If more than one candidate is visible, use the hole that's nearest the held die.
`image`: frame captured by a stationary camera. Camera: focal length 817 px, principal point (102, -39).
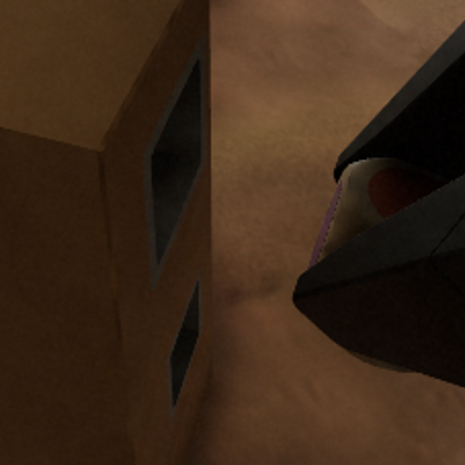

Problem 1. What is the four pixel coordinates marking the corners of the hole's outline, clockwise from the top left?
(199, 53), (201, 160), (157, 269), (150, 156)

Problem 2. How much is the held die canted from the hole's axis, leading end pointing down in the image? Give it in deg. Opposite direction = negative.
-10

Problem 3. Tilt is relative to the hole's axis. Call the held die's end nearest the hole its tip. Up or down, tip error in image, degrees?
Up 10°

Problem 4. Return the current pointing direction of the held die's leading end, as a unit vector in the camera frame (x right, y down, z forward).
[-0.90, -0.33, 0.28]

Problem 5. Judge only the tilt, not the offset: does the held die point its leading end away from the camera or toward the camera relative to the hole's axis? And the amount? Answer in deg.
7° toward

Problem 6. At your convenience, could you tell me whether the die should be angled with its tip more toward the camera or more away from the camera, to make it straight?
Away

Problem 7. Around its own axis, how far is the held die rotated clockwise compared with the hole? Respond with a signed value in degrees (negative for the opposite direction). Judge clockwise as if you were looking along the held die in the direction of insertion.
10

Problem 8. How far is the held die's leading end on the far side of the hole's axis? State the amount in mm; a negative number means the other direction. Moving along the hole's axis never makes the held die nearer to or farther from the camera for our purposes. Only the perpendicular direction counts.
-12.5

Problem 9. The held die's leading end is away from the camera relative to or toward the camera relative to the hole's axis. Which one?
Toward

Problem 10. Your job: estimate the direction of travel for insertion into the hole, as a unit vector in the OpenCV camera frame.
[-0.92, -0.14, 0.36]

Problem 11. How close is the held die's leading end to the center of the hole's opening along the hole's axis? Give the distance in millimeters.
26.5 mm

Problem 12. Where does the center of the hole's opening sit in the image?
(179, 159)

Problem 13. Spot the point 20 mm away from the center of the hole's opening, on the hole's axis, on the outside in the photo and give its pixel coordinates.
(294, 186)

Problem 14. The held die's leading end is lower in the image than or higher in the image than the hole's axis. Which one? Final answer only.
Lower

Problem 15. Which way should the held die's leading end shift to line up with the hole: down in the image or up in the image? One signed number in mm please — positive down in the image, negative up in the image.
-5.2

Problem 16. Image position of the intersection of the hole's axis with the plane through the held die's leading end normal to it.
(334, 196)

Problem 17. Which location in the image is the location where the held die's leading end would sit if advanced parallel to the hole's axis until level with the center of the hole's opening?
(154, 185)

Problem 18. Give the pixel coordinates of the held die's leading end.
(323, 229)
